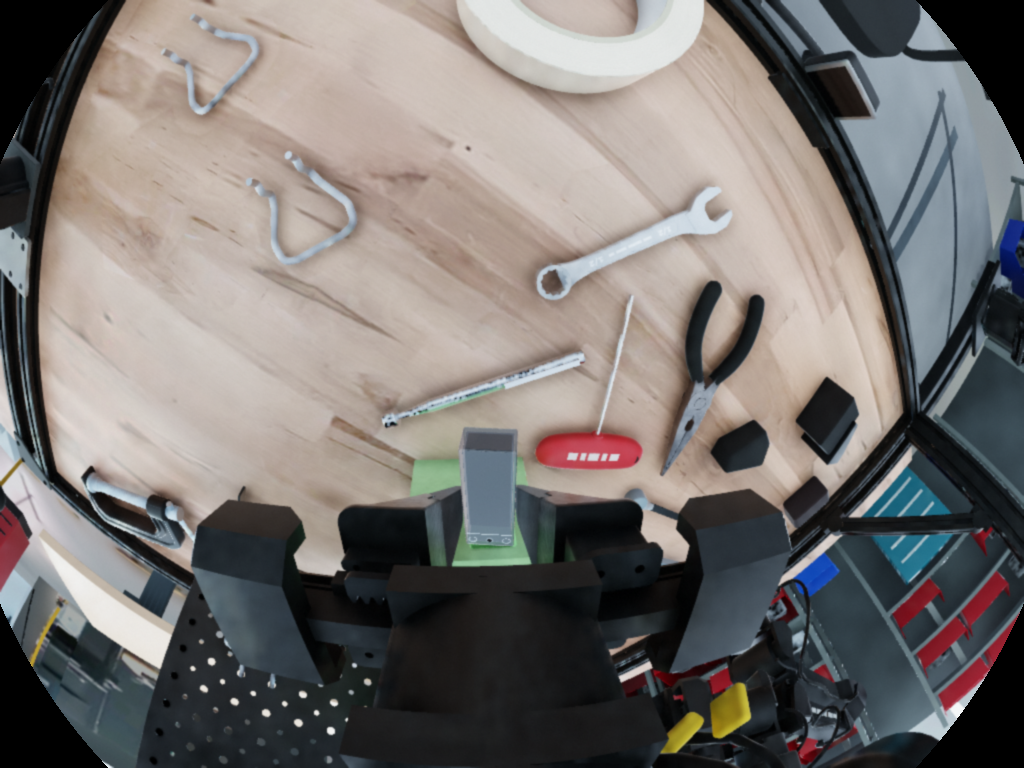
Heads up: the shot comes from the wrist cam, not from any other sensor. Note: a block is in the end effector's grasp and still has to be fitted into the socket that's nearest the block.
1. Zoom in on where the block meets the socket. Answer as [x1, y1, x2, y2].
[370, 370, 600, 600]
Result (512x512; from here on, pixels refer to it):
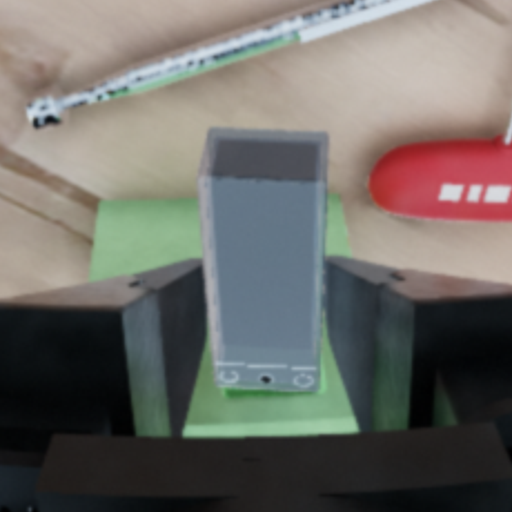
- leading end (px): x=269, y=364
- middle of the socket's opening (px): x=272, y=367
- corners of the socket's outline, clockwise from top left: x=220, y=341, x=319, y=337, x=327, y=392, x=222, y=398
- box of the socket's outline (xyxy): [220, 337, 327, 398]
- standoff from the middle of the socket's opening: 10.5 mm
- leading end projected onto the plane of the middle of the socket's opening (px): x=269, y=390
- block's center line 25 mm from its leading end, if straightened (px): x=268, y=293
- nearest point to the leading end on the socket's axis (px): x=272, y=340
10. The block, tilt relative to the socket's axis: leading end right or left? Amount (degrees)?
1° right
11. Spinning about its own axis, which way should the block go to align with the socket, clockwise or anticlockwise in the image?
It should go anticlockwise.
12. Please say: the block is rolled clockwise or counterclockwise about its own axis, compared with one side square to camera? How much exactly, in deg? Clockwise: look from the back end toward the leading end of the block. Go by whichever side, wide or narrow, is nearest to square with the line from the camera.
5° clockwise
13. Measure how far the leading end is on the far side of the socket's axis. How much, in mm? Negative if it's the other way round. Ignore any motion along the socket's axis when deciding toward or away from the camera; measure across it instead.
-7.4
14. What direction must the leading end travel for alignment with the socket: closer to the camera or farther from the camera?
farther
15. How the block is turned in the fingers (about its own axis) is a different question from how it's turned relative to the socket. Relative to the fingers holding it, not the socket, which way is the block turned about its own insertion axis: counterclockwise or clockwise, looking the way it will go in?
Clockwise
